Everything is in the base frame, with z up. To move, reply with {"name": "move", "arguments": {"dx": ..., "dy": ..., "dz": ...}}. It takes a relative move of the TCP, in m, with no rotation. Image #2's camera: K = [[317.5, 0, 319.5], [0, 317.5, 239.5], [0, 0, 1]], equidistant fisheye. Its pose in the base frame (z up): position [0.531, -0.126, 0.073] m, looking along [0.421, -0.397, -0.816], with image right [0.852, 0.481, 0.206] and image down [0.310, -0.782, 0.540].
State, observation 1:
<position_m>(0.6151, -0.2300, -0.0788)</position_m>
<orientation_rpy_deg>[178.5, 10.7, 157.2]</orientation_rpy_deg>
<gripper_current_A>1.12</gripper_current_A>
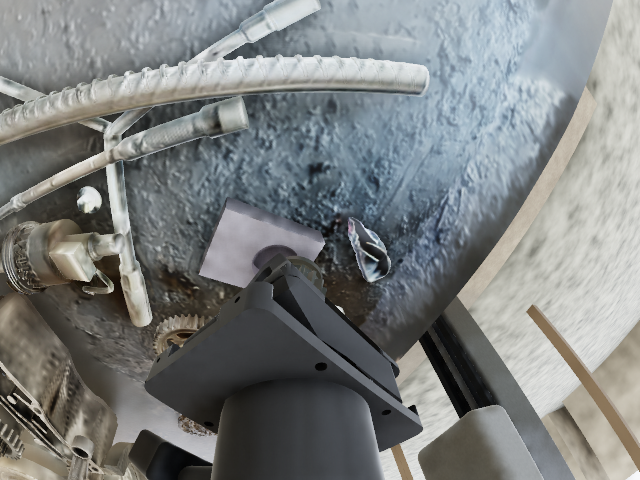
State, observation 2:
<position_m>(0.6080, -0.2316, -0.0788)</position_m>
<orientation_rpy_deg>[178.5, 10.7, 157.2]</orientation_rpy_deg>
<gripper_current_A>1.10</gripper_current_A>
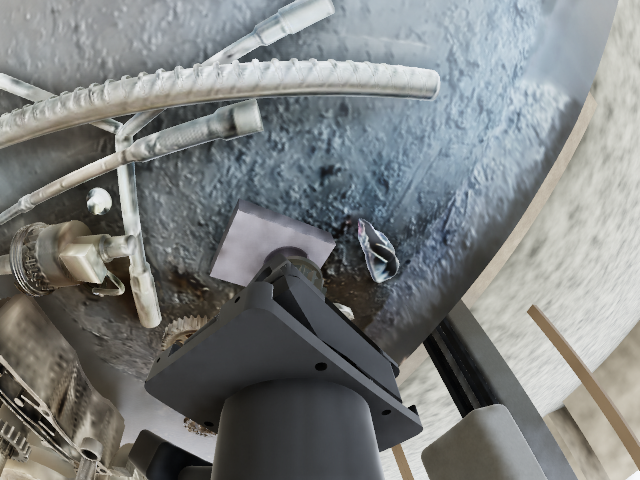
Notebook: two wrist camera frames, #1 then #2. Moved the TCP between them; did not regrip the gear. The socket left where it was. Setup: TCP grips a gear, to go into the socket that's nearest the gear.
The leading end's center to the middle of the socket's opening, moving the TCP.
{"name": "move", "arguments": {"dx": -0.0065, "dy": -0.0021, "dz": -0.0079}}
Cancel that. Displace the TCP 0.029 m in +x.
{"name": "move", "arguments": {"dx": 0.0290, "dy": 0.0000, "dz": 0.0000}}
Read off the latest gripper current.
1.10 A
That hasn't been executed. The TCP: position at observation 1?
(0.6151, -0.2300, -0.0788)
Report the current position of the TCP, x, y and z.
(0.6080, -0.2316, -0.0788)
